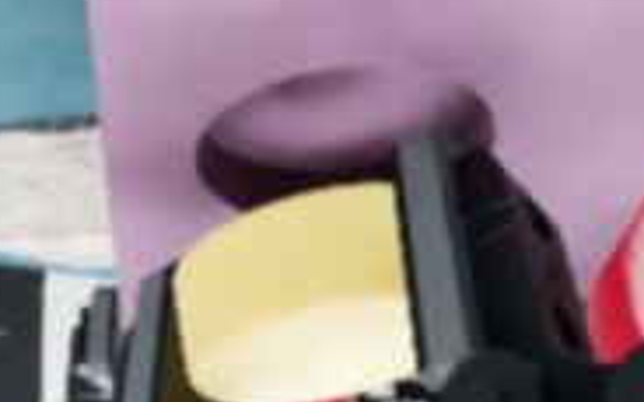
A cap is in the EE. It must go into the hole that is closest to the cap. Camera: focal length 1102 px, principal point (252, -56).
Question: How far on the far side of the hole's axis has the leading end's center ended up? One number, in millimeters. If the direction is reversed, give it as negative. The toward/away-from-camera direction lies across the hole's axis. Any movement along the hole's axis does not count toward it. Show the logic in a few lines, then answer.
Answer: Leading end at (308, 243), hole at (345, 152)
Gap along the axis ≈ 12.4 mm
Pushed straight in, it lands at (300, 166)
Its miss has a component of 8.4 px away from the camera
Scale that way ≈ 3.5 px/mm
Offset = 8.4 / 3.5 = 2.4 mm
=> 2.4

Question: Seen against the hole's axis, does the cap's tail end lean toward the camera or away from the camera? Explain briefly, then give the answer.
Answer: If it were straight, the cap would be seen about 64° from end-on
It's seen about 67° from end-on
Its tail end leans 67 - 64 = 3° away from the camera, so its leading end points toward the camera
=> Away

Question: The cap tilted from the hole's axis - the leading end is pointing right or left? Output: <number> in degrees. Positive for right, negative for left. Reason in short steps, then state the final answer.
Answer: Leading end at (308, 243)
10 mm back along its center line: (326, 311)
If it were straight, that would be at (316, 311)
The difference has a component of 9.7 px right
At about 7.39 px/mm, that's 9.7 / 7.39 = 1.3 mm
Its tail end leans asin(1.3 / 10) = 7° that way, so its leading end points left
=> -7
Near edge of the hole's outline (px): (337, 65)
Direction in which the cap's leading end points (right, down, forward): [-0.20, -0.76, 0.62]
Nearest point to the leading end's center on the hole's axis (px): (356, 229)
